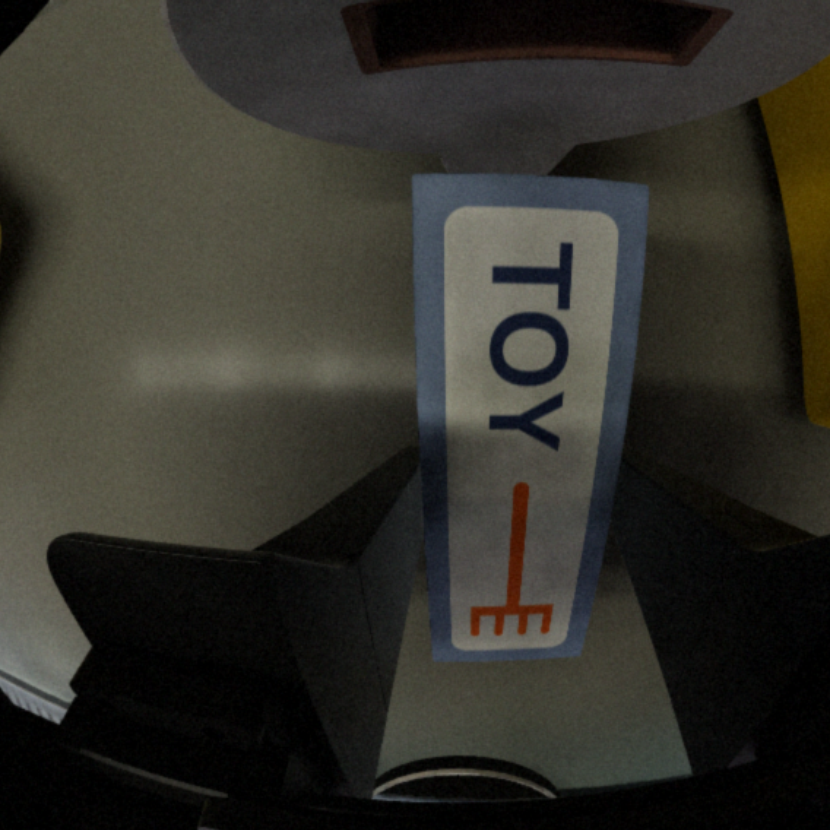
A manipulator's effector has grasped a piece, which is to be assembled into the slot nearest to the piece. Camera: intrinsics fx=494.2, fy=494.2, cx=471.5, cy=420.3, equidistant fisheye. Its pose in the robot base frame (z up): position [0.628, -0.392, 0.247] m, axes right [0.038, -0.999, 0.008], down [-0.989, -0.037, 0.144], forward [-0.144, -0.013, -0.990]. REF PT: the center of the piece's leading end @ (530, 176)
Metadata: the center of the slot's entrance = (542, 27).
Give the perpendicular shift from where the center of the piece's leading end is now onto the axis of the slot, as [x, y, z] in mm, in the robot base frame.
[0.0, -0.2, 29.2]
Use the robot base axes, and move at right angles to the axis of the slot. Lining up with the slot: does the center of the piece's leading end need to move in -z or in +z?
+z
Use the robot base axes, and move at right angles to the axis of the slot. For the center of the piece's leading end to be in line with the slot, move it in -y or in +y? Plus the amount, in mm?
-y, 0.2 mm
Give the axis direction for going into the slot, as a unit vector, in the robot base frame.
[0.99, 0.15, 0.00]
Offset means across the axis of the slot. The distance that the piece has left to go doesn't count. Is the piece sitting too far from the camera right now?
Yes
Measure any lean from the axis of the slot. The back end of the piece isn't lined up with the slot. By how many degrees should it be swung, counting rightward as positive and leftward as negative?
+9.8°
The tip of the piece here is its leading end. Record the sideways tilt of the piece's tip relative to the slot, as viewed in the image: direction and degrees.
Right, 9.8°
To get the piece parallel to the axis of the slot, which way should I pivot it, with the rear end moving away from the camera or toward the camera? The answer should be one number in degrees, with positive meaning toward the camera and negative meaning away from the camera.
+15.0
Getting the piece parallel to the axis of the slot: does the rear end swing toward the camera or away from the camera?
Toward
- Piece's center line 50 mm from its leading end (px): (521, 426)
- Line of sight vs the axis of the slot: 54.2°
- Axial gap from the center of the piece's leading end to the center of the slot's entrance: 12.8 mm
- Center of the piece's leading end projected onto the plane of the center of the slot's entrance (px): (520, 116)
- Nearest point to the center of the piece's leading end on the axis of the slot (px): (558, 103)
